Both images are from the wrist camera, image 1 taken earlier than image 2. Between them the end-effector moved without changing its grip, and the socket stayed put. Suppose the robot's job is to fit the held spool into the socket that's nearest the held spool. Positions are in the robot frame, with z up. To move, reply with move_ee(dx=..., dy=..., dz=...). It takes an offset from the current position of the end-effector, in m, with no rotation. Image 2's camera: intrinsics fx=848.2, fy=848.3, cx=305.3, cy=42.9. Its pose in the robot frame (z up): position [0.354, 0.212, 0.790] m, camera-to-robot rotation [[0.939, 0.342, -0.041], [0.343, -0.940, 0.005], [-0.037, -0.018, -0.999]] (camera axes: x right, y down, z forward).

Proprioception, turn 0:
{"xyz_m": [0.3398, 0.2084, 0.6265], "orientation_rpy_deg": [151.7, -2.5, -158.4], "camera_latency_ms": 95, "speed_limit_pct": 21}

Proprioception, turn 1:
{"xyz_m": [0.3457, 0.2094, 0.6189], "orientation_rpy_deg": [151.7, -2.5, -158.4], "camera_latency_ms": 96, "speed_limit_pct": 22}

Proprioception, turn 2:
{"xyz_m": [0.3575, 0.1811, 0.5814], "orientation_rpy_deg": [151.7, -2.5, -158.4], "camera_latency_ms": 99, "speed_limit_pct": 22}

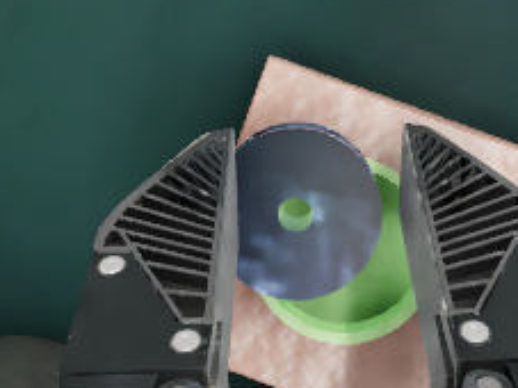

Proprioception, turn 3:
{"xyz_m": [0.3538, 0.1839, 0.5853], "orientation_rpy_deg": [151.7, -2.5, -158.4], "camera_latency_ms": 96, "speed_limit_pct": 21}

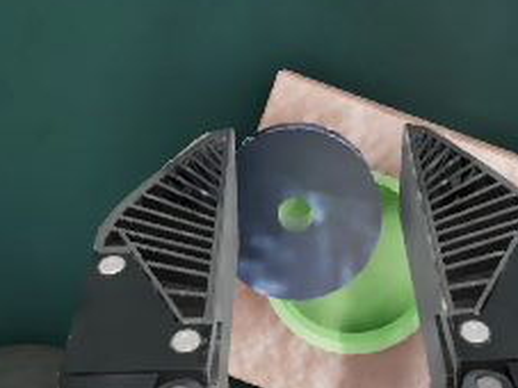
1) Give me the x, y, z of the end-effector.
[0.3538, 0.1839, 0.5853]
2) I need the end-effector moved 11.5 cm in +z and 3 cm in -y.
move_ee(dx=0.0000, dy=-0.0300, dz=0.1150)
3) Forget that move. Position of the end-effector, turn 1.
[0.3457, 0.2094, 0.6189]
